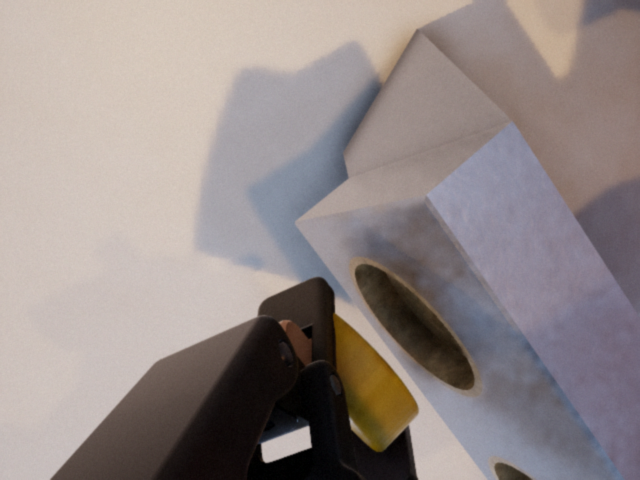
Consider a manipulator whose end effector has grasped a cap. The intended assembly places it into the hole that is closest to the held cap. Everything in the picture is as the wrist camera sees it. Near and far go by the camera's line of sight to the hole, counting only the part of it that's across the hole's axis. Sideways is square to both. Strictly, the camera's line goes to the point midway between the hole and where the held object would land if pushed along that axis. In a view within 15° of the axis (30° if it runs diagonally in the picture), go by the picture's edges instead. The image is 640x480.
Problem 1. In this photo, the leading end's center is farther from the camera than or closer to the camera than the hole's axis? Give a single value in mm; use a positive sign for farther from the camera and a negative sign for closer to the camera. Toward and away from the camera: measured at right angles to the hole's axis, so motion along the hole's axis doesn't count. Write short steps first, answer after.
Leading end at (367, 356), hole at (410, 327)
Gap along the axis ≈ 10.9 mm
Pushed straight in, it lands at (394, 330)
Its miss has a component of 14.6 px farther from the camera
Scale that way ≈ 0.98 px/mm
Offset = 14.6 / 0.98 = 14.9 mm
Final answer: +14.9
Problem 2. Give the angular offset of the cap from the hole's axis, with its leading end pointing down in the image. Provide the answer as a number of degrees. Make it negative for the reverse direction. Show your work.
Leading end at (367, 356)
10 mm back along its center line: (341, 380)
If it were straight, that would be at (341, 380)
The difference has a component of 0.7 px down in the image
At about 3.65 px/mm, that's 0.7 / 3.65 = 0.2 mm
Its rear end leans asin(0.2 / 10) = 1° that way, so its leading end points up in the image
Final answer: -1
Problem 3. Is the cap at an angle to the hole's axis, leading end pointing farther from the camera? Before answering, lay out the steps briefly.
Leading end at (367, 356)
10 mm back along its center line: (341, 380)
If it were straight, that would be at (341, 380)
The difference has a component of 0.2 px farther from the camera
At about 0.5 px/mm, that's 0.2 / 0.5 = 0.4 mm
Its rear end leans asin(0.4 / 10) = 2° that way, so its leading end points closer to the camera
Final answer: no
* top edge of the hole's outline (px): (355, 268)
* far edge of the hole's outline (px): (395, 340)
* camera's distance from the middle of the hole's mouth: 15.6 cm
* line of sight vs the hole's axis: 74 deg
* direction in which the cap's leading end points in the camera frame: [0.73, -0.64, 0.23]
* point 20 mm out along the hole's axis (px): (355, 378)
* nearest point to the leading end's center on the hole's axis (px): (381, 354)
